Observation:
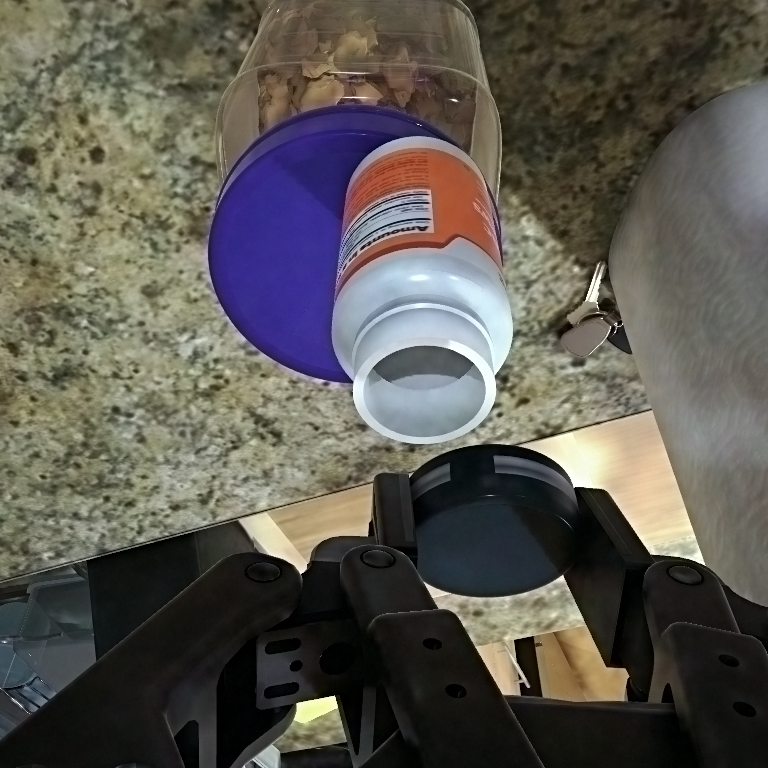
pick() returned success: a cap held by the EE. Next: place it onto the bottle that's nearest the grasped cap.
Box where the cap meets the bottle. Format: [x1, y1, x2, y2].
[260, 280, 640, 660]
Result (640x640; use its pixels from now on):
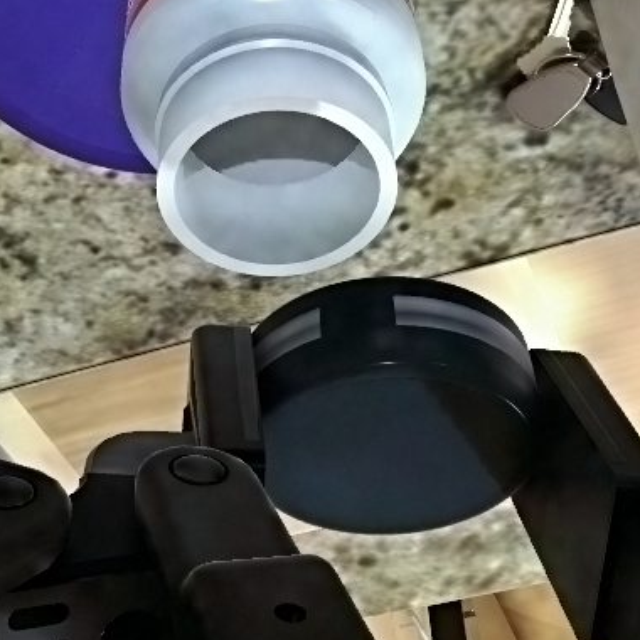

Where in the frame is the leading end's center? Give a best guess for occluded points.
(381, 370)

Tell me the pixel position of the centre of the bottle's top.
(276, 191)

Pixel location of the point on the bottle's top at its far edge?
(285, 276)

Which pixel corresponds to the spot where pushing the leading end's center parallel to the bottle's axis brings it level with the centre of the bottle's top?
(363, 212)

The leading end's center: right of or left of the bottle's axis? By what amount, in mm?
12.8 mm right

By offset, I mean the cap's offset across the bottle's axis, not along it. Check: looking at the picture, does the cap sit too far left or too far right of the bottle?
Too far right

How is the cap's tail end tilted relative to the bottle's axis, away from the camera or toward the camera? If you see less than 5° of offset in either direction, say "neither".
neither

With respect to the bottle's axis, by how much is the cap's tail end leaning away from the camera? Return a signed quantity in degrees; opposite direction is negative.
3

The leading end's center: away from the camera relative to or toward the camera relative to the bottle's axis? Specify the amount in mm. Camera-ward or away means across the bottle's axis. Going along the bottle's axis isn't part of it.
5.6 mm away
